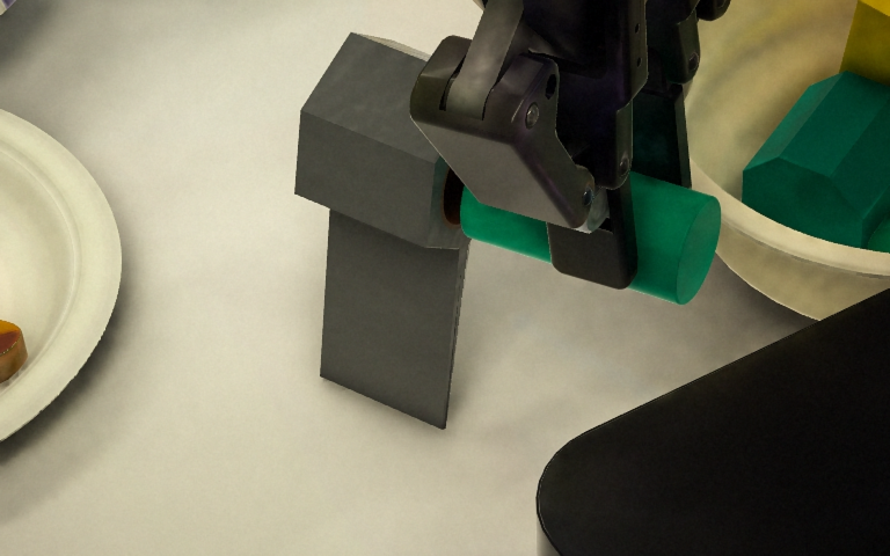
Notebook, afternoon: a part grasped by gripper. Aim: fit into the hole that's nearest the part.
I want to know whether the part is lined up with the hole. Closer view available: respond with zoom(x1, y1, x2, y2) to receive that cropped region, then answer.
zoom(320, 0, 790, 470)
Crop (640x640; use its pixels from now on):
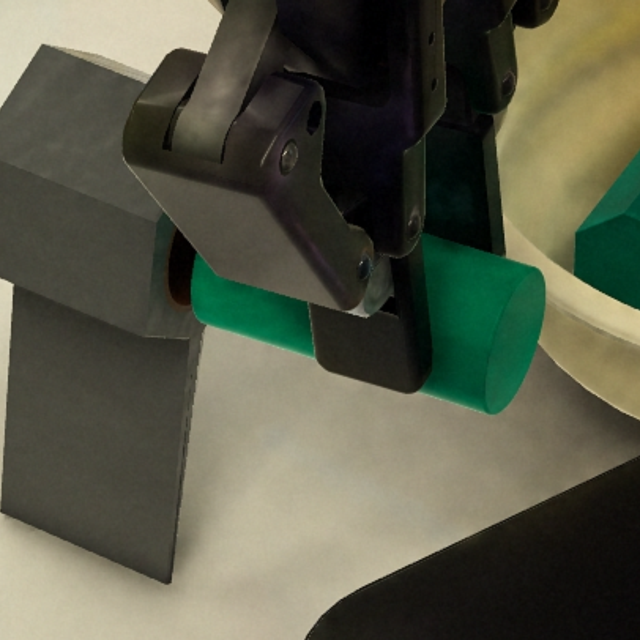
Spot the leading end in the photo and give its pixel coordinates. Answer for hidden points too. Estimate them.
[224, 250]
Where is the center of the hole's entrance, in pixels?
[210, 229]
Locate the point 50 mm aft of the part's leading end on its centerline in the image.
[468, 327]
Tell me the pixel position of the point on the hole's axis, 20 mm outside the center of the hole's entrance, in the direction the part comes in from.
[303, 266]
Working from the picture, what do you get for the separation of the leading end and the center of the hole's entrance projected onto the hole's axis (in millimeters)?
4.0 mm
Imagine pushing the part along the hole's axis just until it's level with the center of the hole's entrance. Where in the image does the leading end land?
[205, 243]
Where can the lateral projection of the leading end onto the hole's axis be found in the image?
[229, 236]
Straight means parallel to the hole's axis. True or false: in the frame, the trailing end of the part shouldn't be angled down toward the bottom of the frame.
False
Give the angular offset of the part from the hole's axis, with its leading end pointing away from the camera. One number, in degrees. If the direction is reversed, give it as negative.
-2
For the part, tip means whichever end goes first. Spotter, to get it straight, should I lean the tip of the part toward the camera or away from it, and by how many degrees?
Away from the camera, 2°
